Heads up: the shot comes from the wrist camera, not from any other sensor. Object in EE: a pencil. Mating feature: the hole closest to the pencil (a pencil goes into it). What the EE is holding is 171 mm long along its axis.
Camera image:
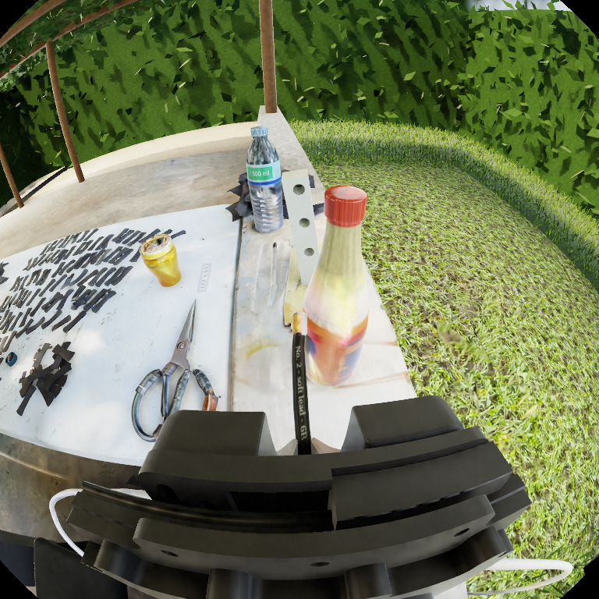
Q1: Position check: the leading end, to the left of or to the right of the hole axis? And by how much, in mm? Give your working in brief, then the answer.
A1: Leading end at [299, 315], hole at [304, 222]
Gap along the axis ≈ 153.3 mm
Pushed straight in, it lands at [297, 222]
Its miss has a component of 6.6 px to the left
Scale that way ≈ 0.8 px/mm
Offset = 6.6 / 0.8 = 8.2 mm
=> 8.2 mm left
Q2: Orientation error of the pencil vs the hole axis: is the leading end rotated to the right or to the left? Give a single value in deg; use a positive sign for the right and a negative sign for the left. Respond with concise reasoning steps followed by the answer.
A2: Leading end at [299, 315]
50 mm back along its center line: [302, 366]
If it were straight, that would be at [300, 369]
The difference has a component of 1.3 px to the right
At about 1.43 px/mm, that's 1.3 / 1.43 = 0.9 mm
Its rear end leans asin(0.9 / 50) = 1° that way, so its leading end points to the left
=> -1
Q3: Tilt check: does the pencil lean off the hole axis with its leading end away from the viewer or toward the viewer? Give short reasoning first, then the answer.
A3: If it were straight, the pencil would be seen about 49° from end-on
It's seen about 45° from end-on
Its rear end leans 49 - 45 = 4° toward the viewer, so its leading end points away from the viewer
=> Away
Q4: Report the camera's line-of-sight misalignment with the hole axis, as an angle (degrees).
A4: 29
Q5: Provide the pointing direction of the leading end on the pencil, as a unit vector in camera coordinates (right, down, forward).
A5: [-0.03, -0.67, 0.74]
